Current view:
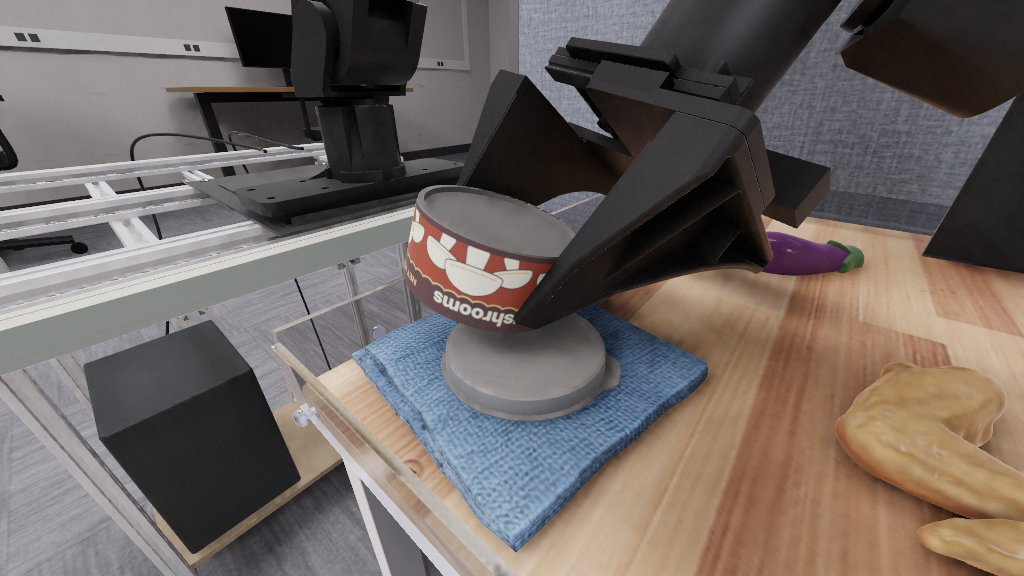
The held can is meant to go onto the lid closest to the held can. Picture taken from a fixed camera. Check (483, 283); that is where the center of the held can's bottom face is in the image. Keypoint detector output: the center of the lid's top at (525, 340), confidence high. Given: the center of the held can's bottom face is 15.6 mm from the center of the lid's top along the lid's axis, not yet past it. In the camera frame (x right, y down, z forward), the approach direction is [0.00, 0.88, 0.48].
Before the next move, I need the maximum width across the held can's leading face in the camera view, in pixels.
158 px
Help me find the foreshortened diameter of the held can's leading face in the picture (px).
75 px
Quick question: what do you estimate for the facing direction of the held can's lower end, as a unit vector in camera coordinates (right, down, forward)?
[-0.29, 0.84, 0.45]
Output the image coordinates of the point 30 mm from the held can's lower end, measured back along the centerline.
(503, 217)
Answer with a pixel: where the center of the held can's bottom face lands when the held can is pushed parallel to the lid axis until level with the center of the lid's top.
(484, 315)
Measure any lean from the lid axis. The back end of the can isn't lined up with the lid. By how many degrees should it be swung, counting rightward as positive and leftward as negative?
-17°
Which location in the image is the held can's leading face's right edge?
(556, 302)
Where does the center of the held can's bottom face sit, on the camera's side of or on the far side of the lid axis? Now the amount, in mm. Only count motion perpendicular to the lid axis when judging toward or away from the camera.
far side, 18.7 mm
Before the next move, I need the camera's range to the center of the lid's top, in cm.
14.5 cm
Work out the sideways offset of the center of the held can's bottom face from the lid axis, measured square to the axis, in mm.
25.0 mm
